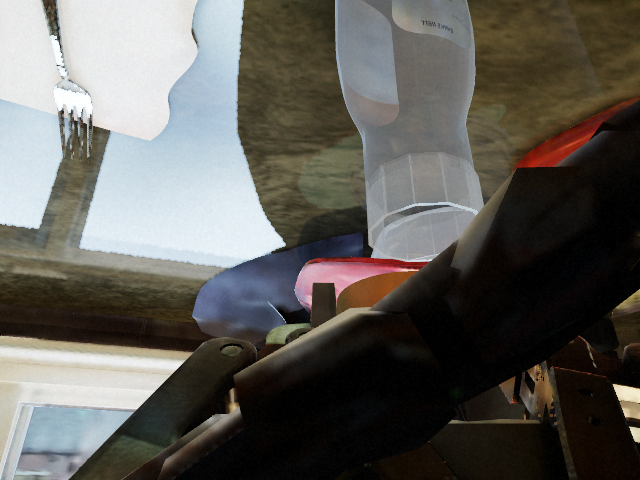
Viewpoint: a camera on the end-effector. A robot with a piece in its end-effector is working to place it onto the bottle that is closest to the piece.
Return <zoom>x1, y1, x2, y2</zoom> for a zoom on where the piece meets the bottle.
<zoom>210, 130, 540, 460</zoom>
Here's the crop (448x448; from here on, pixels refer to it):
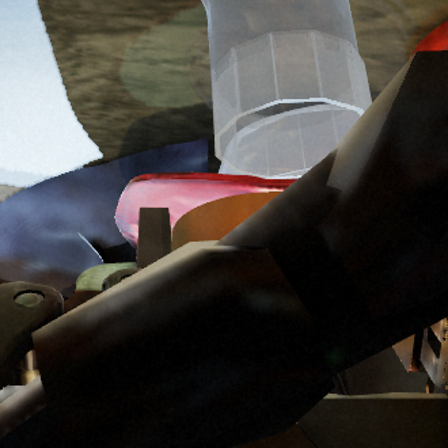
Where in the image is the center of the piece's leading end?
(263, 231)
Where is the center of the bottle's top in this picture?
(293, 141)
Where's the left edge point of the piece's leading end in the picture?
(173, 238)
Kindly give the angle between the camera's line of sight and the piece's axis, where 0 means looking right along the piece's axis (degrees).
67
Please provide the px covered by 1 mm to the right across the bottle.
4.0
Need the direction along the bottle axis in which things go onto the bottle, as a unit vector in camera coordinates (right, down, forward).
[0.00, -0.87, 0.50]
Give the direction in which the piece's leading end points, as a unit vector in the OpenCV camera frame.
[0.01, -0.87, 0.50]
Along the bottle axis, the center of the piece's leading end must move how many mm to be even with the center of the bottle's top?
22.1 mm
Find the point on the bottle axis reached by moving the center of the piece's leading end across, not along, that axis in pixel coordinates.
(303, 221)
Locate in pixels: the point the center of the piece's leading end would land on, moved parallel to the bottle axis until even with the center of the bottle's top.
(256, 153)
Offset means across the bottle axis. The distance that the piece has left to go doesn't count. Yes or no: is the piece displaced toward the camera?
No
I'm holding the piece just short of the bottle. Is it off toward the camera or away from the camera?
It's off away from the camera.
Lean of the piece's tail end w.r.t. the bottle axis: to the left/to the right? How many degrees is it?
0°
